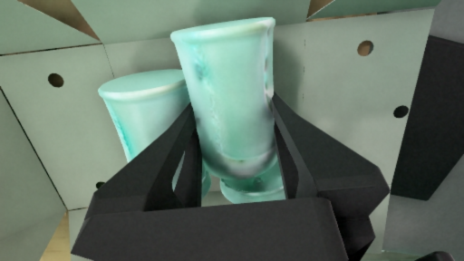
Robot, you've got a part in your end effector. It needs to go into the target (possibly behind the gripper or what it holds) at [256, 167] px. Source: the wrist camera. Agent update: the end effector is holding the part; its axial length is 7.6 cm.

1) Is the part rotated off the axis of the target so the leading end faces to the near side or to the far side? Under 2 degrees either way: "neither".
neither
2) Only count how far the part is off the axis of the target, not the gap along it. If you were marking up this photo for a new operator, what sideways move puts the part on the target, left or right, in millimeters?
Right, 10 mm
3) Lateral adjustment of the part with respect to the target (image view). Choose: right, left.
Right
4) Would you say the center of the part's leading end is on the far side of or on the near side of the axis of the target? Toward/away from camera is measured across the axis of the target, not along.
Near side
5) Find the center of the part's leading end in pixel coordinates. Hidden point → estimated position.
(240, 155)
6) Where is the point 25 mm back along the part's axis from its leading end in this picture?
(235, 120)
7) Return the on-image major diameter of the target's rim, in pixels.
73
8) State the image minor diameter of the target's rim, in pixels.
43
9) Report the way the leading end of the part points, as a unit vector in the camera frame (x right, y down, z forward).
[0.13, 0.88, 0.46]
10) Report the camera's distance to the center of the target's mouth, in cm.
15.9 cm
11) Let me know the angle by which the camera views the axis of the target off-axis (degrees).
54
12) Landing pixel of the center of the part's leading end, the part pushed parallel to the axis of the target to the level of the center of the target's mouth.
(242, 172)
